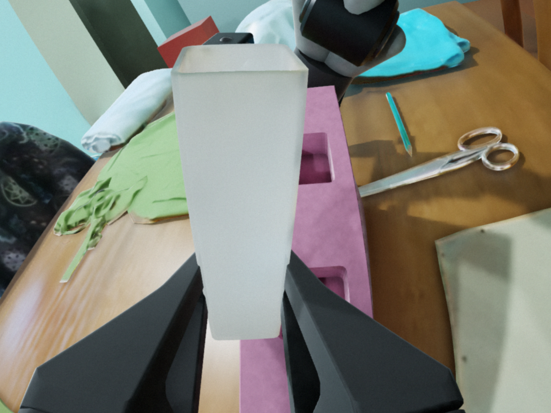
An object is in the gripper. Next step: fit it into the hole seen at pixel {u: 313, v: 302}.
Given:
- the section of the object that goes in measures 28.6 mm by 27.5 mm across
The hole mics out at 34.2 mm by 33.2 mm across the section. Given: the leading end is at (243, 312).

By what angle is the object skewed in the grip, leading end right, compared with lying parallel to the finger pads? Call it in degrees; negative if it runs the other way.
1

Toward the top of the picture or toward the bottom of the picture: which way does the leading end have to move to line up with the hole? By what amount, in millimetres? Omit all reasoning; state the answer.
4.4 mm up

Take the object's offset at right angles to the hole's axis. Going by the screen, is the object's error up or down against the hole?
The error is down on the screen.

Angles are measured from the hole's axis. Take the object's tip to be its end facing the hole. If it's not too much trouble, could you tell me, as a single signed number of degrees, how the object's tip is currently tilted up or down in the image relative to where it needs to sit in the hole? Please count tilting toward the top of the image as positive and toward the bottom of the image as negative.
-24°

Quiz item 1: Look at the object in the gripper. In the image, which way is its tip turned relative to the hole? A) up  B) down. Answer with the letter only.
B

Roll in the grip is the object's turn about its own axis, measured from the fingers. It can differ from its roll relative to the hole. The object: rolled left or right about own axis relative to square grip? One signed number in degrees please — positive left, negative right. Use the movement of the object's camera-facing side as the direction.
-4

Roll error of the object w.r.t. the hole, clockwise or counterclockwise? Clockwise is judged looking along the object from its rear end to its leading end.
Counterclockwise

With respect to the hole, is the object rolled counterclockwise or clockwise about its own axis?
Counterclockwise

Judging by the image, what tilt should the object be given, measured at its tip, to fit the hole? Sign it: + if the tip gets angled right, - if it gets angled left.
10°

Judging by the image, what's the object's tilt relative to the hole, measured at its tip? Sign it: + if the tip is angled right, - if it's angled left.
-10°
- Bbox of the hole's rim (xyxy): [275, 263, 352, 341]
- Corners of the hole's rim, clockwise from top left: (275, 269), (346, 263), (352, 336), (277, 341)
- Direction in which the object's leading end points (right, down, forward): [0.00, 0.83, 0.56]

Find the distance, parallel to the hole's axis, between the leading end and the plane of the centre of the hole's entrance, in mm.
Hard to tell when looking along the axis: about 7 to 24 mm. A side view would help.
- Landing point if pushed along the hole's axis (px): (248, 315)
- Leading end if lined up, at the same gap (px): (312, 298)
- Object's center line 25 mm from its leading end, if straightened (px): (229, 302)
